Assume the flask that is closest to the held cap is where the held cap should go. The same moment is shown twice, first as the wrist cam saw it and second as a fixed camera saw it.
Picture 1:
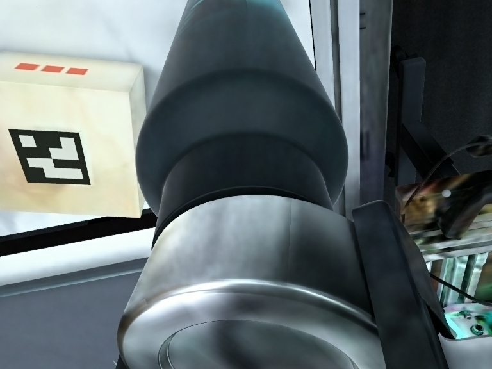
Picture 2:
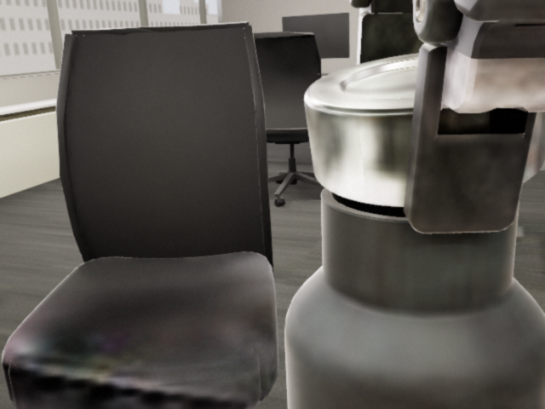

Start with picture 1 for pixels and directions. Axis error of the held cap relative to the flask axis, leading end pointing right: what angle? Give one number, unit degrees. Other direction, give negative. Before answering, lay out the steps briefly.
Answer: Leading end at [267, 285]
10 mm back along its center line: [263, 323]
If it were straight, that would be at [271, 324]
The difference has a component of 8.2 px left
At about 4.6 px/mm, that's 8.2 / 4.6 = 1.8 mm
Its tail end leans asin(1.8 / 10) = 10° that way, so its leading end points right
So: +10

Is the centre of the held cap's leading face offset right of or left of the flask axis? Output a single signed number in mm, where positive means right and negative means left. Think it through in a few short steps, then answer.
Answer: Leading end at [267, 285], flask at [248, 261]
Gap along the axis ≈ 7.5 mm
Pushed straight on, it lands at [265, 261]
Its miss has a component of 16.5 px right
Scale that way ≈ 3.92 px/mm
Offset = 16.5 / 3.92 = 4.2 mm
So: +4.2

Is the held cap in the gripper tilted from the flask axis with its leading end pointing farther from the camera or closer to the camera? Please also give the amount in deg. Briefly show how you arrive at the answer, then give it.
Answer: If it were straight, the held cap would be seen about 54° from end-on
It's seen about 53° from end-on
Its tail end leans 54 - 53 = 1° closer to the camera, so its leading end points farther from the camera
So: Farther, 1°
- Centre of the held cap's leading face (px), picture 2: [423, 159]
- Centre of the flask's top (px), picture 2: [416, 191]
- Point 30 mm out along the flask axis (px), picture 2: [419, 71]
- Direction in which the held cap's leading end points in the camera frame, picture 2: [0.16, 0.90, 0.41]
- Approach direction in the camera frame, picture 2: [0.04, 0.96, 0.28]
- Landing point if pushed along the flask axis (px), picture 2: [422, 187]
